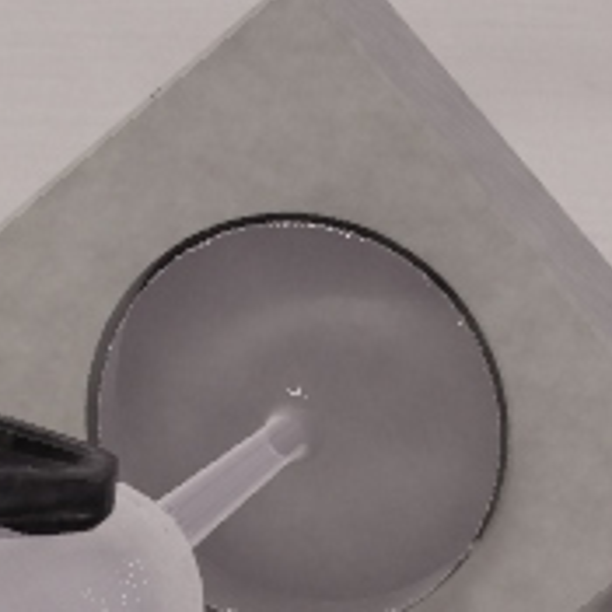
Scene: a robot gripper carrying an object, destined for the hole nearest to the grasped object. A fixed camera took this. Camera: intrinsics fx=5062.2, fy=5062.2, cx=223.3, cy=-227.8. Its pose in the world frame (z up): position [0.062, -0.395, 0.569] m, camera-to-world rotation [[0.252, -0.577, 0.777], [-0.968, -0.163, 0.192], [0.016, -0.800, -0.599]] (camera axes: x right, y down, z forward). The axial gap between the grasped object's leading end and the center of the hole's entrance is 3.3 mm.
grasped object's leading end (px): (299, 426)
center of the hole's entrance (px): (295, 425)
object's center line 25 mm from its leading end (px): (249, 465)
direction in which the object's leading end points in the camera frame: [0.27, -0.08, 0.96]
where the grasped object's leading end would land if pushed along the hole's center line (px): (303, 420)
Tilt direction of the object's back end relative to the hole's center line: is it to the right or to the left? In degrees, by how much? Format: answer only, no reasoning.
4° left
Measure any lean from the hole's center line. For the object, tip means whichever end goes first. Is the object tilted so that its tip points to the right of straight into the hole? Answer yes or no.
yes
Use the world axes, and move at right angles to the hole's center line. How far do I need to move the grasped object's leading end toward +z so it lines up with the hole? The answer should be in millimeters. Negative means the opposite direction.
-0.7
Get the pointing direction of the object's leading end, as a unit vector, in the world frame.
[0.86, -0.07, -0.50]
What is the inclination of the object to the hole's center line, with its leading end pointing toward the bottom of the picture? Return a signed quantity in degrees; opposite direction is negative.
1
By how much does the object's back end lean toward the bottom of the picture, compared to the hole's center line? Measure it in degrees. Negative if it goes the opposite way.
-1
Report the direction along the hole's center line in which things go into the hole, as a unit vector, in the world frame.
[0.87, 0.00, -0.49]
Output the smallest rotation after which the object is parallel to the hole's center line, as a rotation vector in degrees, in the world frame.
[2, -1, 3]
